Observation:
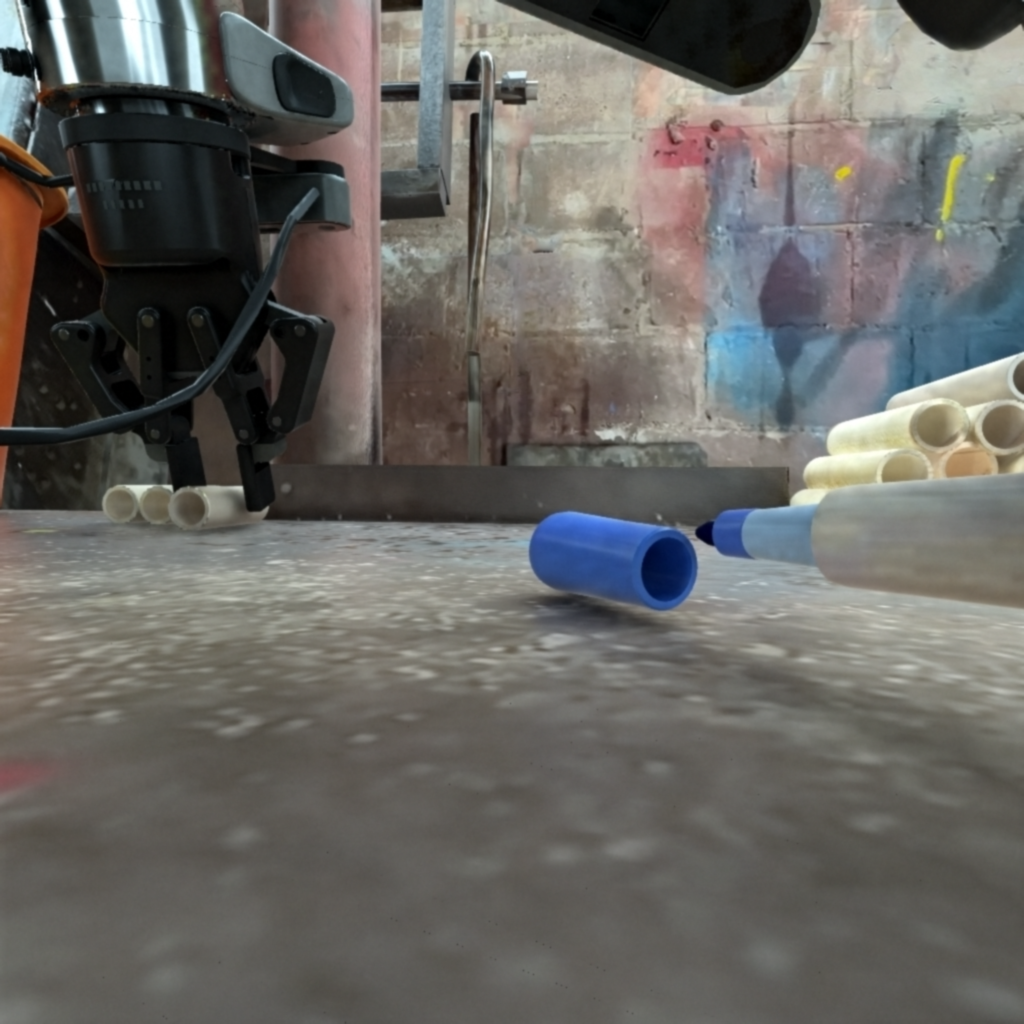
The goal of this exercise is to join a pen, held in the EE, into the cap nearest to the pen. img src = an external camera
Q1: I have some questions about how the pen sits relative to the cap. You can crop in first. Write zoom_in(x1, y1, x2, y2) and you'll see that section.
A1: zoom_in(550, 370, 830, 650)
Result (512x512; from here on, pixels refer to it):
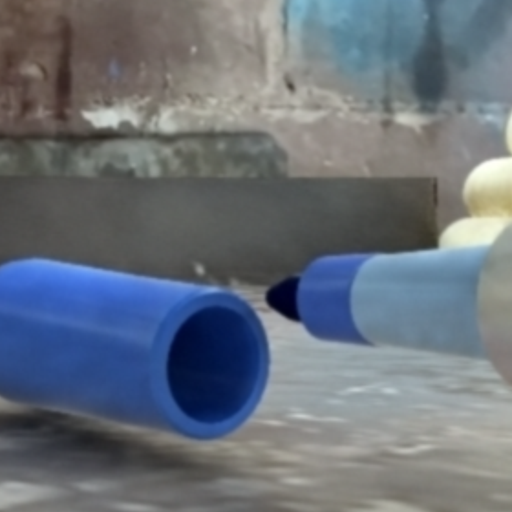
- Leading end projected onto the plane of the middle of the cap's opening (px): (245, 295)
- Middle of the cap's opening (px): (214, 364)
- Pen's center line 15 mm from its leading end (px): (400, 300)
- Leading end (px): (270, 297)
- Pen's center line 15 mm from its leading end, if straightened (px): (397, 310)
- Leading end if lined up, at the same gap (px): (239, 369)
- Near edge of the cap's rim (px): (166, 359)
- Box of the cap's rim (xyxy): [167, 306, 259, 422]
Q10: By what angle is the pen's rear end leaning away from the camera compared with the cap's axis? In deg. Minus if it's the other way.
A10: 1
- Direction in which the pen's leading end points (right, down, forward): [-0.47, 0.01, 0.88]
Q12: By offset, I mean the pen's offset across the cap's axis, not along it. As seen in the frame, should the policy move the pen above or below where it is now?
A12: Below
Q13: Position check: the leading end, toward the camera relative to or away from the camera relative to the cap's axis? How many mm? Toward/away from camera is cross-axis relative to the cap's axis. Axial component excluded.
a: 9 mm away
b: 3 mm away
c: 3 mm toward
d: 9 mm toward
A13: b
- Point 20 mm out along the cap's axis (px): (377, 394)
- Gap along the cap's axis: 4 mm
